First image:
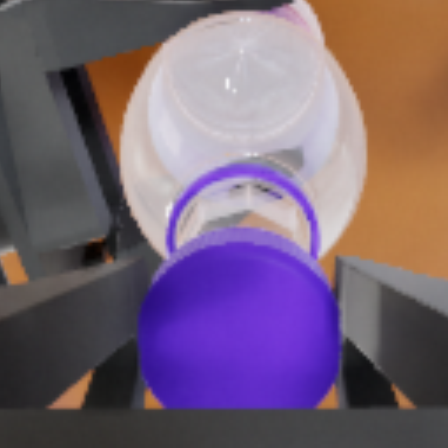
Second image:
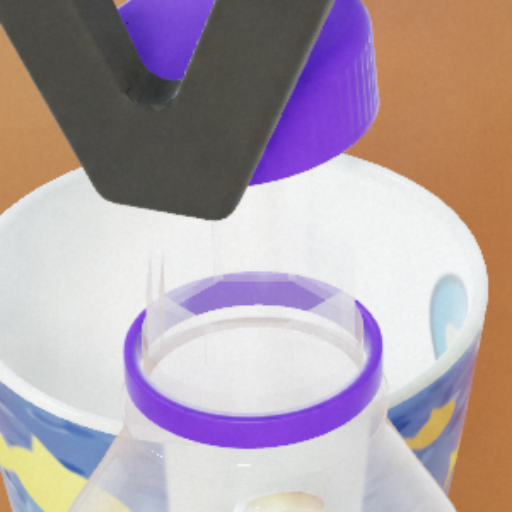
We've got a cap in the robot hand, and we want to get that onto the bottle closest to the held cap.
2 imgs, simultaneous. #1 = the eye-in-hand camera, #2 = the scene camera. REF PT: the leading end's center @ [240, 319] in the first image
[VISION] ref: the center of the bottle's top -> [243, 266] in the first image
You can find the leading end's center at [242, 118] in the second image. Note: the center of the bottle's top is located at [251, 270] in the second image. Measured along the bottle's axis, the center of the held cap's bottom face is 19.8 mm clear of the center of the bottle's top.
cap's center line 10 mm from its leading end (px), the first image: [239, 345]
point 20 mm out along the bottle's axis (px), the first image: [243, 322]
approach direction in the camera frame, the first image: [0.01, -0.43, 0.90]
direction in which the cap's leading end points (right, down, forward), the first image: [0.02, -0.31, 0.95]
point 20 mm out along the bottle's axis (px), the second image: [248, 115]
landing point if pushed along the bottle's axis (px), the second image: [245, 271]
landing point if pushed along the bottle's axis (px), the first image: [241, 263]
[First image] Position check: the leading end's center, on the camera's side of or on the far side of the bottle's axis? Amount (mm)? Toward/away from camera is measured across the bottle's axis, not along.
0.5 mm to the camera's side
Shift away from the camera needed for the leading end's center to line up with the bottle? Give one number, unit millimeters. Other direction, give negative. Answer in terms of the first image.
+0.5
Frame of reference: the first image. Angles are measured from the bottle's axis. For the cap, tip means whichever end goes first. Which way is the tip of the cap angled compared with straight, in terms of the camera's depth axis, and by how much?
Away from the camera, 7°
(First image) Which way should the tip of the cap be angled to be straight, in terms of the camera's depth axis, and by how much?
Toward the camera, 7°
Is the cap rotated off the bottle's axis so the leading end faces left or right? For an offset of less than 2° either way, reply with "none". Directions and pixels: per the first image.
none
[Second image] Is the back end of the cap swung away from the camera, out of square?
Yes
